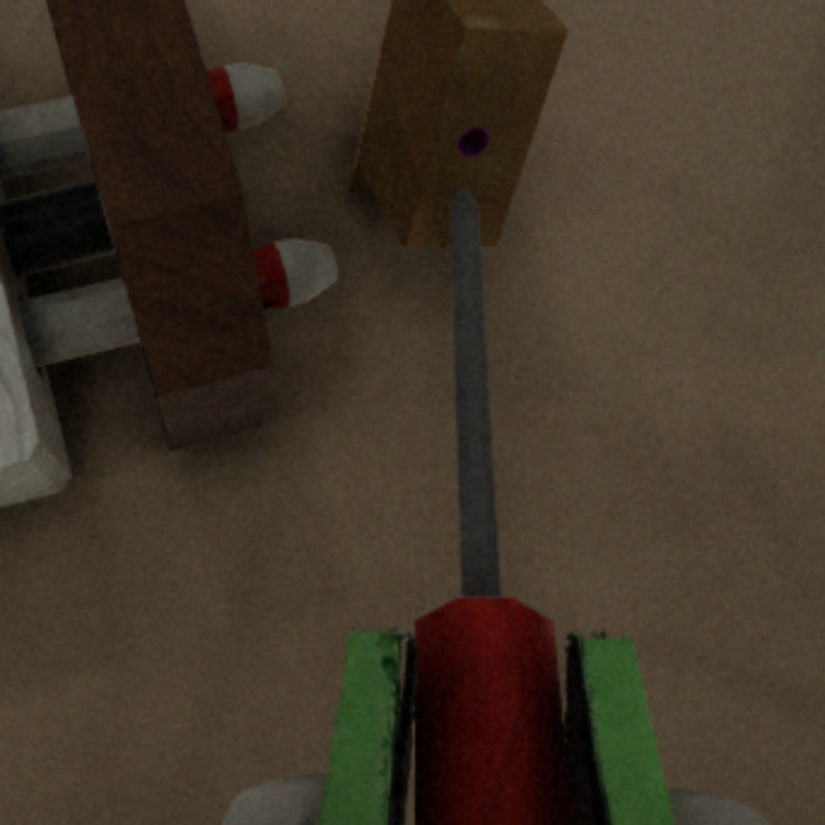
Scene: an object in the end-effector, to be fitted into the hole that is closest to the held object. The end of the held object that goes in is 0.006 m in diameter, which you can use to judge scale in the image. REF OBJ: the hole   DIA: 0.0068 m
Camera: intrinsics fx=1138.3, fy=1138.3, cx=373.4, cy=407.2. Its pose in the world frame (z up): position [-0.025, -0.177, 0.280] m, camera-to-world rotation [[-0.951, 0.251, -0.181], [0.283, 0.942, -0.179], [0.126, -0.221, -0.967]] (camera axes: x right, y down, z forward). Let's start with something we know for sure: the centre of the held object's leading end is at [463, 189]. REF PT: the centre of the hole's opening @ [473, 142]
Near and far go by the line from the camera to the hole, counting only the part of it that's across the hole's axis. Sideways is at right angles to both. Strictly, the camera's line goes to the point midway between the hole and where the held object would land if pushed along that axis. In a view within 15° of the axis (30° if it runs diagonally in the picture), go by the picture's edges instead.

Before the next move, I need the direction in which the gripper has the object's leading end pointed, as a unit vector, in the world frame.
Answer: [-0.33, -0.81, -0.48]

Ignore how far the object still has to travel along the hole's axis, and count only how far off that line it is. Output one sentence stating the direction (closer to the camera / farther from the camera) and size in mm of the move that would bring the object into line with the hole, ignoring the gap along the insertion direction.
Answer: Move it 1 mm closer to the camera.

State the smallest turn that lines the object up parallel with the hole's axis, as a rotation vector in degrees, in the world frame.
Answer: [1, -10, 16]

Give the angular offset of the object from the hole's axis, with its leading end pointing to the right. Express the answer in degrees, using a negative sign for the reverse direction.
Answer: 18

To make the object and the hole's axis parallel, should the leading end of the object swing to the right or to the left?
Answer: left

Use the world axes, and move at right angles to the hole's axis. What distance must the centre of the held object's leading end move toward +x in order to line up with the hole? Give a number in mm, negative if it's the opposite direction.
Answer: -6

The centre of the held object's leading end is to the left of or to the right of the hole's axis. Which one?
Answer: left

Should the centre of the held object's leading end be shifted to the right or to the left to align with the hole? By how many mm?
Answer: right, 7 mm

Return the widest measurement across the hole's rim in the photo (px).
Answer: 33 px

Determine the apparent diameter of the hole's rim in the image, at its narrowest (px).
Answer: 25 px

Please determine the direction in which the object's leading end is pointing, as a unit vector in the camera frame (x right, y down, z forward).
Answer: [0.03, -0.74, 0.67]

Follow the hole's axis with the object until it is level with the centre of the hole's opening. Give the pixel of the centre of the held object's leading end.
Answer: [448, 166]
